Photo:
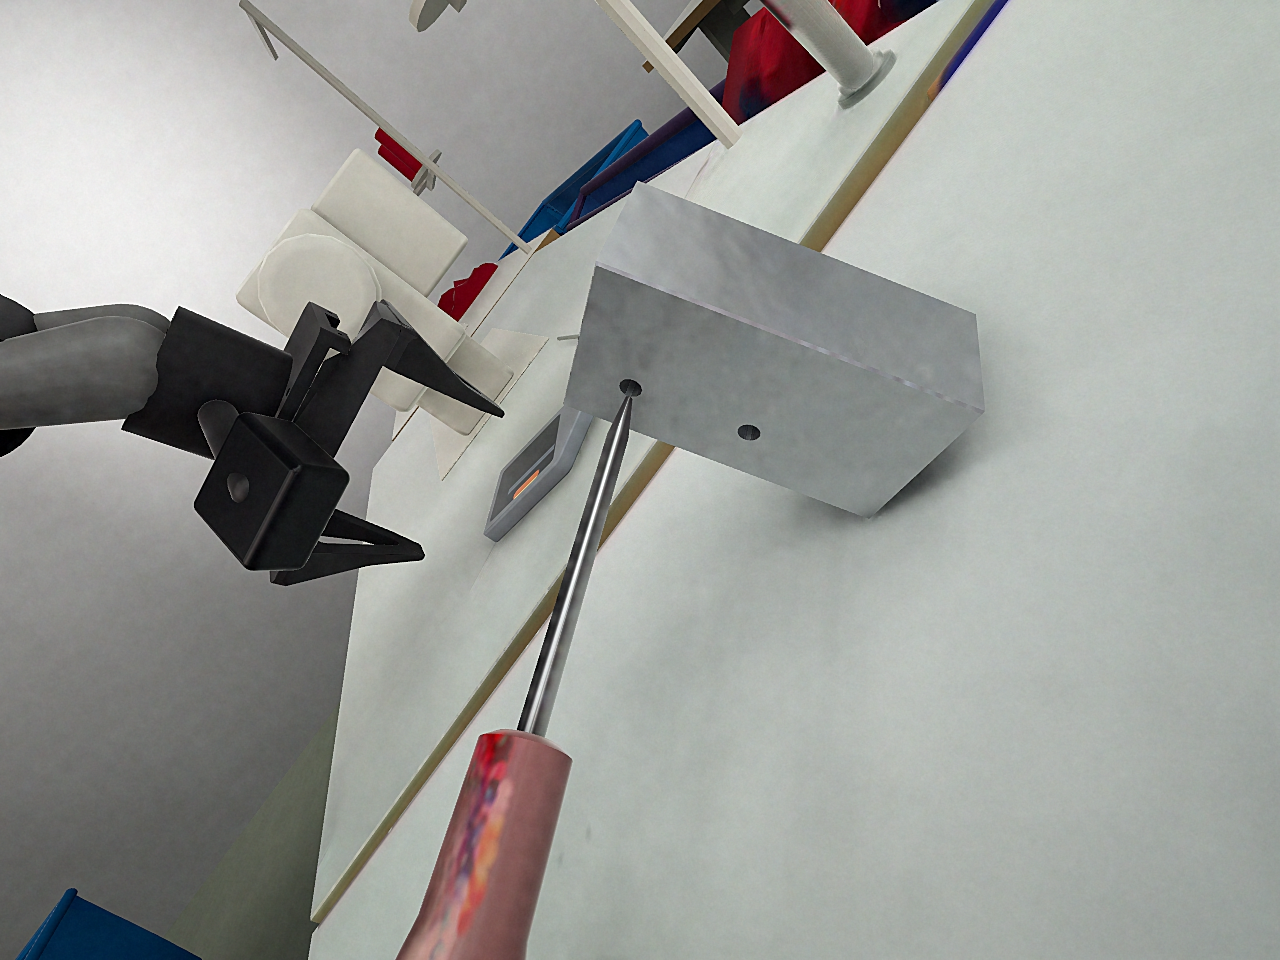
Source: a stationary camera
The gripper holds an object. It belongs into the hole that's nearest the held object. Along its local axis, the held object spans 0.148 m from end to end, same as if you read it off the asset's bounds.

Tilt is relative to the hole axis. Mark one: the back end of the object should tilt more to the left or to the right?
left
